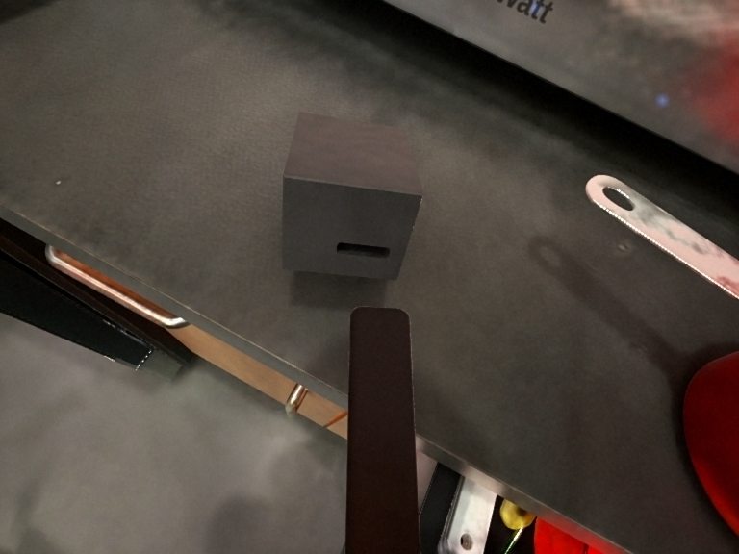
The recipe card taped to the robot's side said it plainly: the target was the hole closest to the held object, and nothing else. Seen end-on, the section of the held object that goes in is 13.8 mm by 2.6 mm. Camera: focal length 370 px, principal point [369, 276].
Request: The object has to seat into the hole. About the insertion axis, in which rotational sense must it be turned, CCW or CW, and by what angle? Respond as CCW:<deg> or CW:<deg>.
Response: CW:6
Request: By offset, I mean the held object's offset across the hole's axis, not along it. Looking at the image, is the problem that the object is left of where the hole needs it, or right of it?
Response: It's right of it.
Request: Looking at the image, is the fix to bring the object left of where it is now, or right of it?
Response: The fix is to bring it left.
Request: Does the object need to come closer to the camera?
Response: No.
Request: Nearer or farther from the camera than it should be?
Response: nearer
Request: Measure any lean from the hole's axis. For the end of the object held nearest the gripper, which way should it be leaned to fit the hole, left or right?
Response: right
